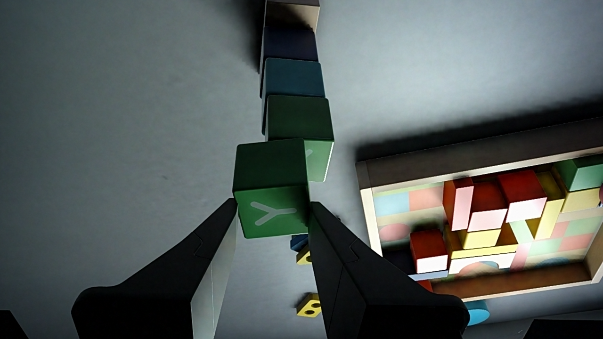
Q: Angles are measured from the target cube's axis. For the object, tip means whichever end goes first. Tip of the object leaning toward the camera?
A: No
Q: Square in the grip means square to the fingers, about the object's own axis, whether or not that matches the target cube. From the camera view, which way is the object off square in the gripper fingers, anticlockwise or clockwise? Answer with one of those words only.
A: anticlockwise
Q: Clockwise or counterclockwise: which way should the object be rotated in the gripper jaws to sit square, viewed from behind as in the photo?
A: Clockwise
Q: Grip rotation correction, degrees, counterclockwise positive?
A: -10.8°
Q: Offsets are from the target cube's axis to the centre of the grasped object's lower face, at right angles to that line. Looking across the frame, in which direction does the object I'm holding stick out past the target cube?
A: To the left.
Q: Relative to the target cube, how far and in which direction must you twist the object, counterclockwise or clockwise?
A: Twist it 11.2° clockwise.
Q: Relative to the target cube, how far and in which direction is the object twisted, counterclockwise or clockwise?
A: It's twisted 11.2° counterclockwise.
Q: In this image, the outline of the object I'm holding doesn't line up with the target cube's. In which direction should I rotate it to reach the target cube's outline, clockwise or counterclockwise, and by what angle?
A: Clockwise, 11.2°.
